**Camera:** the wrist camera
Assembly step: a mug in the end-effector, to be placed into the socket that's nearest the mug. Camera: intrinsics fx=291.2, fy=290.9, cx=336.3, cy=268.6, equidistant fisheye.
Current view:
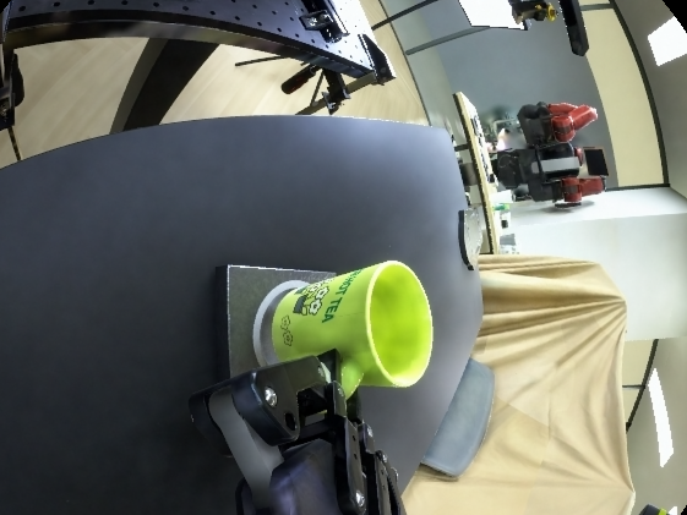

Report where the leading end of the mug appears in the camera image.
(310, 333)

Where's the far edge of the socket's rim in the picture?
(327, 337)

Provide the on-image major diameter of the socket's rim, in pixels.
90 px

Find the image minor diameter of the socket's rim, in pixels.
67 px

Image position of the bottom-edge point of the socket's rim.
(291, 377)

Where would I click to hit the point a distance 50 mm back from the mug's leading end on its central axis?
(354, 329)

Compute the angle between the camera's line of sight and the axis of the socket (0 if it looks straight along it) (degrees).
43 degrees

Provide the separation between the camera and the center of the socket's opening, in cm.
27.2 cm

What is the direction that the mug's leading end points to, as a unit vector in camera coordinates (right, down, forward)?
[-0.73, 0.22, 0.65]

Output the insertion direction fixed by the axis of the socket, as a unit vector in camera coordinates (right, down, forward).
[-0.77, 0.06, 0.64]

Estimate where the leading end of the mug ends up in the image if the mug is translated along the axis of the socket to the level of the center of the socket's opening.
(296, 332)

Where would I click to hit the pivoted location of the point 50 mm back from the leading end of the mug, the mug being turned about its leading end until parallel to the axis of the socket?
(356, 339)

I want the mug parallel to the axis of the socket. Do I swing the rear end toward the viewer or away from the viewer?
away

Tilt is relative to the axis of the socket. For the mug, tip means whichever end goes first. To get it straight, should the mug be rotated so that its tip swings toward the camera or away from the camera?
Toward the camera

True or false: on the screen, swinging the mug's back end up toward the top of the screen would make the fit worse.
True

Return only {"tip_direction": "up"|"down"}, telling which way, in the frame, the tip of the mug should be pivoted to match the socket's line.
{"tip_direction": "up"}
